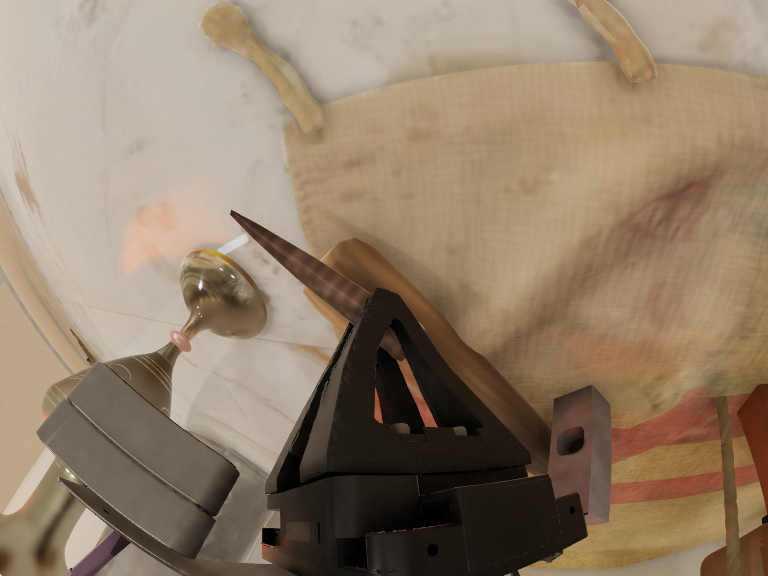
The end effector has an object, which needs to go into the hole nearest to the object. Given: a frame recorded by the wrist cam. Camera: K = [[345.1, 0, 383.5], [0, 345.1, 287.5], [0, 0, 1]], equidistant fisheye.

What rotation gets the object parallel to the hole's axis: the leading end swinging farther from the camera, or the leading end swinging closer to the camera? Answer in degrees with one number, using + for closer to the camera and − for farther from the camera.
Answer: -9.5

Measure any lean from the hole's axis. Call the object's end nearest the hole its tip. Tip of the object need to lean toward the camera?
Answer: No

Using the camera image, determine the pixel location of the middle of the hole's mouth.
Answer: x=570, y=441

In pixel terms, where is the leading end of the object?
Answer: x=412, y=344

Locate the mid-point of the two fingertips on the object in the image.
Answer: x=373, y=311

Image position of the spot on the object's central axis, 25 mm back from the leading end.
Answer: x=364, y=310

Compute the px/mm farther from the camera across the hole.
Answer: 1.2

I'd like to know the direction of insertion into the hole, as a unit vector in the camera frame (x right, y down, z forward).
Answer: [0.76, 0.62, 0.19]

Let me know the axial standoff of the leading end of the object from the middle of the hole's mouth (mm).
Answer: 118.8

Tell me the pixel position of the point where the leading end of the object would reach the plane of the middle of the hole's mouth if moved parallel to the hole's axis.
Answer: x=559, y=455
